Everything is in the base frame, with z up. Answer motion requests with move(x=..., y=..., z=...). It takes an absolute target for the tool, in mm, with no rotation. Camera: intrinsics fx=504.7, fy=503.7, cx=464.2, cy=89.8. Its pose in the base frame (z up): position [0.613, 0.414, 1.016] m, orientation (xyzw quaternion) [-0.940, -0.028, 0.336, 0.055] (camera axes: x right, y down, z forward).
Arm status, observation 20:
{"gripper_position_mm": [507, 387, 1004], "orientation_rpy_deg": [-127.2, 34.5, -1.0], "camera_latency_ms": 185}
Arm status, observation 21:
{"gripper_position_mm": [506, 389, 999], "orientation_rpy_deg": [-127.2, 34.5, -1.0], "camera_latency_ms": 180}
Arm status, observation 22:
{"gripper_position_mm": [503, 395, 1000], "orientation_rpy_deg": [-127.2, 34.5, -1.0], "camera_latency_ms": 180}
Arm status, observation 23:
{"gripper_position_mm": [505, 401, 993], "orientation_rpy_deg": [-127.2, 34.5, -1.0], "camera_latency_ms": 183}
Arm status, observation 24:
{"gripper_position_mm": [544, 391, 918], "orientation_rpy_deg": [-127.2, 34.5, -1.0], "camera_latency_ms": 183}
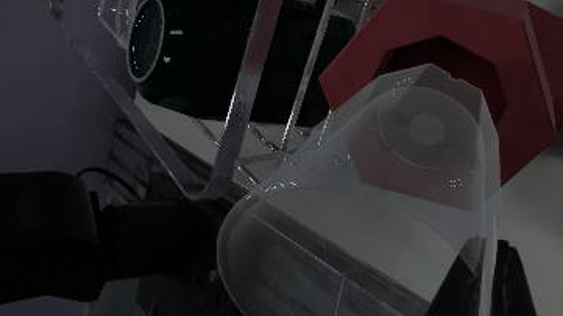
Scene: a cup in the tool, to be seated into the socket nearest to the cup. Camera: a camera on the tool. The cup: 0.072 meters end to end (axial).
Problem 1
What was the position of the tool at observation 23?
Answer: [505, 401, 993]
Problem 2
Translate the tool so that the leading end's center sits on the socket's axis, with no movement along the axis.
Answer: move(x=544, y=391, z=918)
